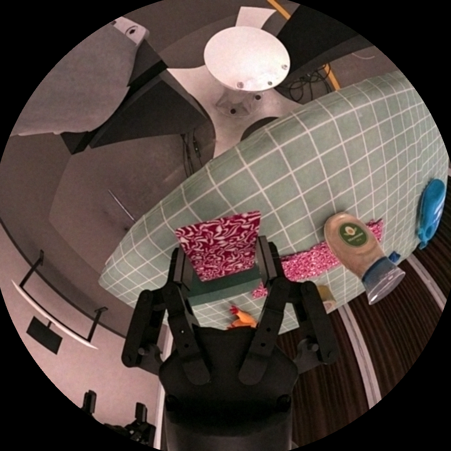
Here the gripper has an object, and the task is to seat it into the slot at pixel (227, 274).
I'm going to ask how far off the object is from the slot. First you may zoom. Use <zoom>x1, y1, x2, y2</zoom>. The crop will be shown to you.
<zoom>150, 180, 310, 340</zoom>
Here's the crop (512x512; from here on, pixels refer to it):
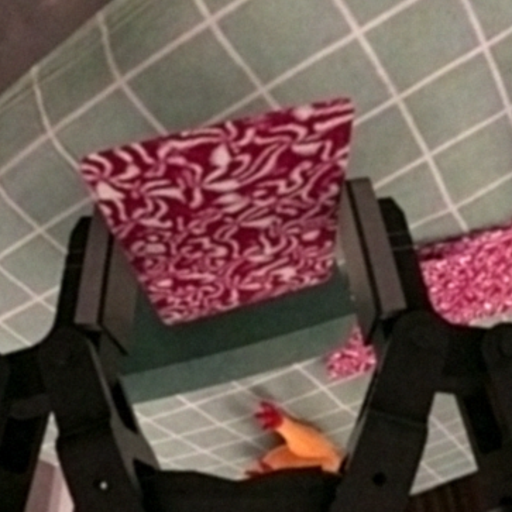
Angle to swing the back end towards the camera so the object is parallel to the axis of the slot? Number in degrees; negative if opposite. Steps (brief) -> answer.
If it were straight, the object would be seen about 24° from end-on
It's seen about 23° from end-on
Its back end leans 24 - 23 = 1° closer to the camera, so its leading end points farther from the camera
Final answer: -1
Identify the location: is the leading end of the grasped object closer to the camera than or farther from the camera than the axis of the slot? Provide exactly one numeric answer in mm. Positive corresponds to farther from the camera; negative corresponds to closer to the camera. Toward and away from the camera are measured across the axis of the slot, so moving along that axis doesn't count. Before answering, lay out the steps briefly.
Leading end at (248, 303), slot at (246, 302)
Gap along the axis ≈ 34.6 mm
Pushed straight in, it lands at (253, 339)
Its miss has a component of 37.6 px closer to the camera
Scale that way ≈ 2.3 px/mm
Offset = 37.6 / 2.3 = 16.3 mm
Final answer: -16.3
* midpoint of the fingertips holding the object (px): (235, 212)
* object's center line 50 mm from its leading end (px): (234, 225)
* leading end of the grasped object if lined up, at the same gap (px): (240, 261)
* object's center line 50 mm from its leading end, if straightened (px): (236, 220)
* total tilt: 2°
